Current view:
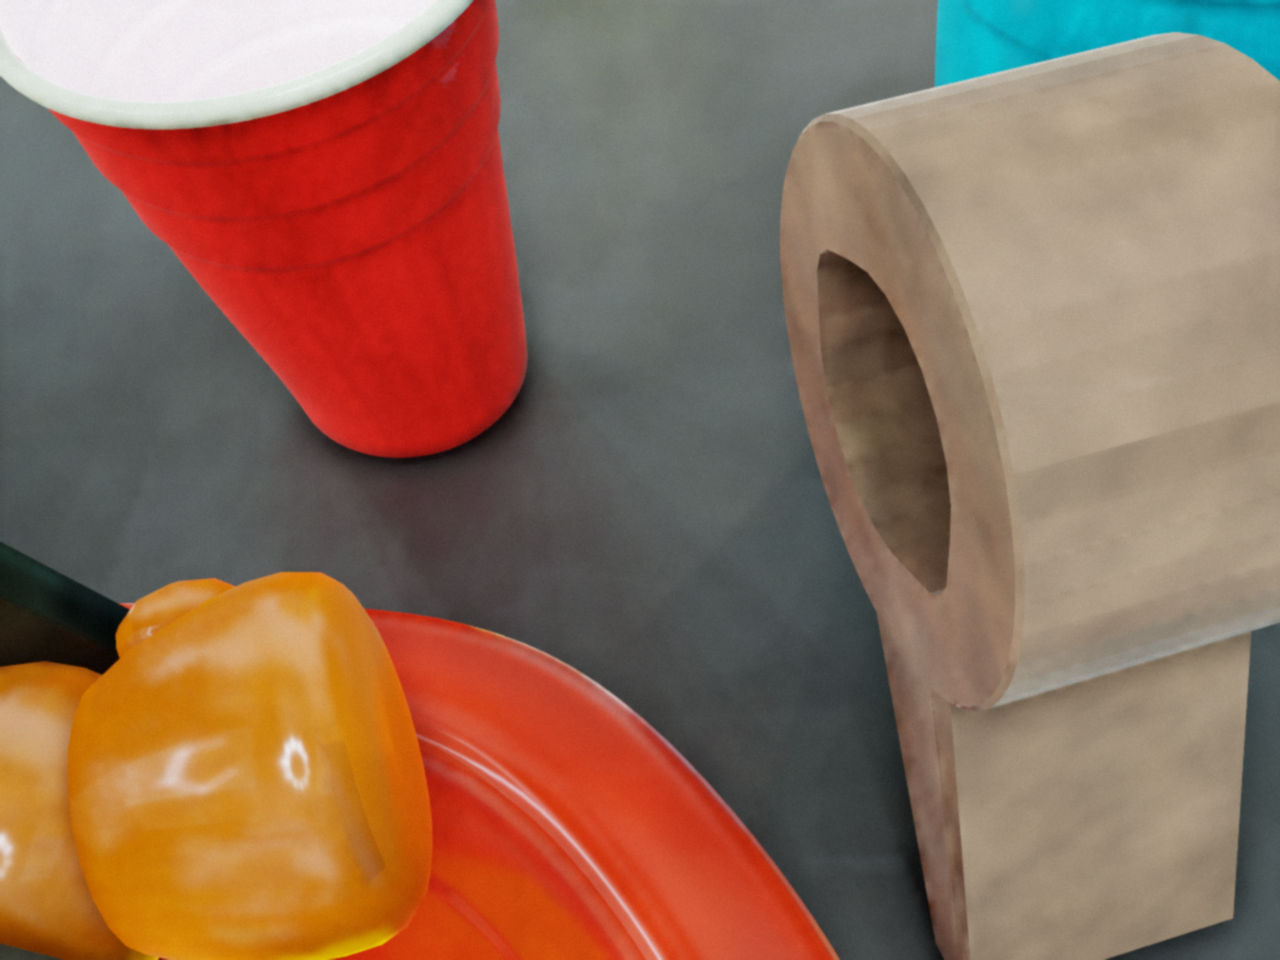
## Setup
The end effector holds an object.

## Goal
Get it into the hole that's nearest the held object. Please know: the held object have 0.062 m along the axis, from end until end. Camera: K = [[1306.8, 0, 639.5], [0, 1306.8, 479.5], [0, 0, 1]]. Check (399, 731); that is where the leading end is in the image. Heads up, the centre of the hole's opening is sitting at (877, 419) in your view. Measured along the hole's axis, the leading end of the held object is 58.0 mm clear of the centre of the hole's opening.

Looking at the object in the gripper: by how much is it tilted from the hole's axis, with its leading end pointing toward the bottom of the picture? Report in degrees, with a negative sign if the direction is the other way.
-1

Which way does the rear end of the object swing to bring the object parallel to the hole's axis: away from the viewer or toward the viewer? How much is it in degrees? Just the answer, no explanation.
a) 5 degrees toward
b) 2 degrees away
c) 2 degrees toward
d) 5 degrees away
c

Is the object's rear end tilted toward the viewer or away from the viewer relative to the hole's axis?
away

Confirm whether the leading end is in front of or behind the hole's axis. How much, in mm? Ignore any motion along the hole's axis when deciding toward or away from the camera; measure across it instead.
in front, 16.8 mm

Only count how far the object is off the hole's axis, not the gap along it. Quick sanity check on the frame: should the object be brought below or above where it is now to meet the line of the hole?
Above

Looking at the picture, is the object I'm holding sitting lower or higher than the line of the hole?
lower
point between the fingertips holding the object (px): (112, 876)
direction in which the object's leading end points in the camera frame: [0.96, -0.28, 0.07]
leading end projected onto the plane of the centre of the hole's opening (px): (973, 569)
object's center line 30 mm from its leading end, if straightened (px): (79, 822)
